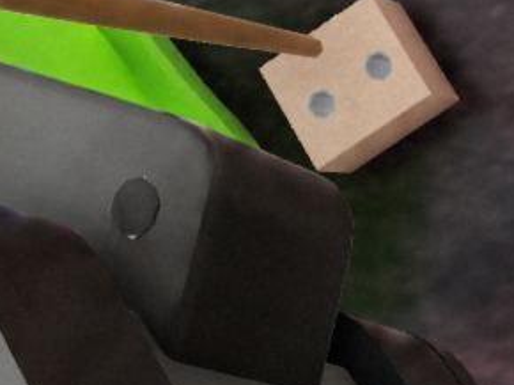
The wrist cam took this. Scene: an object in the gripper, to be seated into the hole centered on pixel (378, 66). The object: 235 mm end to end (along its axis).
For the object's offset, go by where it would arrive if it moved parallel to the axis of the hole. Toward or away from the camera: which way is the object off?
Away from the camera
